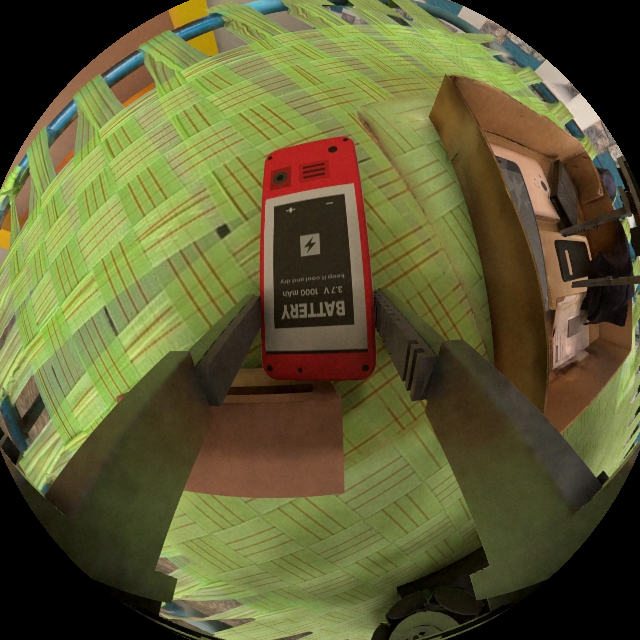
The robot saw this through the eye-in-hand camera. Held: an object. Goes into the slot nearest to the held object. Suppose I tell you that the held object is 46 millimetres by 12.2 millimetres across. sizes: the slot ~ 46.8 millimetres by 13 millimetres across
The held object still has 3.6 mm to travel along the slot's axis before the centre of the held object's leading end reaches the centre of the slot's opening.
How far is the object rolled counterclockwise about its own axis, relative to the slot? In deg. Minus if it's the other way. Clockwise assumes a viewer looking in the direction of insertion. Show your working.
Across its leading end, its midline runs from [274, 377] to [369, 377]
Matched to the slot, that would run from [269, 380] to [367, 374]
So it's rolled about 19° clockwise
So: -19
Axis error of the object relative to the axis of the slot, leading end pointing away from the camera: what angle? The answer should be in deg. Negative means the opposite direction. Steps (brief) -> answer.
If it were straight, the object would be seen about 76° from end-on
It's seen about 79° from end-on
Its tail end leans 79 - 76 = 3° away from the camera, so its leading end points toward the camera
So: -3
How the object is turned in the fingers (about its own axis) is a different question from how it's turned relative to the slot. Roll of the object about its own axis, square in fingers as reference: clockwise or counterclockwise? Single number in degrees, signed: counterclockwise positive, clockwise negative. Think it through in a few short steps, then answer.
Across its leading end, its midline runs from [274, 377] to [369, 377]
Square in the fingers, that would run from [270, 379] to [369, 375]
So it's rolled about 14° clockwise
So: -14
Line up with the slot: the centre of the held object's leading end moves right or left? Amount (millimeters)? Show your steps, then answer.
Leading end at [319, 378], slot at [256, 390]
Gap along the axis ≈ 3.6 mm
Pushed straight in, it lands at [320, 387]
Its miss has a component of 64.3 px right
Scale that way ≈ 2.45 px/mm
Offset = 64.3 / 2.45 = 26.2 mm
So: left, 26.2 mm
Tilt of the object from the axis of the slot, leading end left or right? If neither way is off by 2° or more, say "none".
none
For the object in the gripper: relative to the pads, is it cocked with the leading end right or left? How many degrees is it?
0°
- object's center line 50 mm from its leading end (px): [314, 257]
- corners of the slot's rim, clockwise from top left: [198, 394], [209, 386], [312, 383], [313, 391]
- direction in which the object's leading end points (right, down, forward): [0.04, 1.00, -0.06]
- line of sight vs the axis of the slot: 75°
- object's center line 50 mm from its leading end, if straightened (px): [312, 255]
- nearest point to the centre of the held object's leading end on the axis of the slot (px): [255, 381]
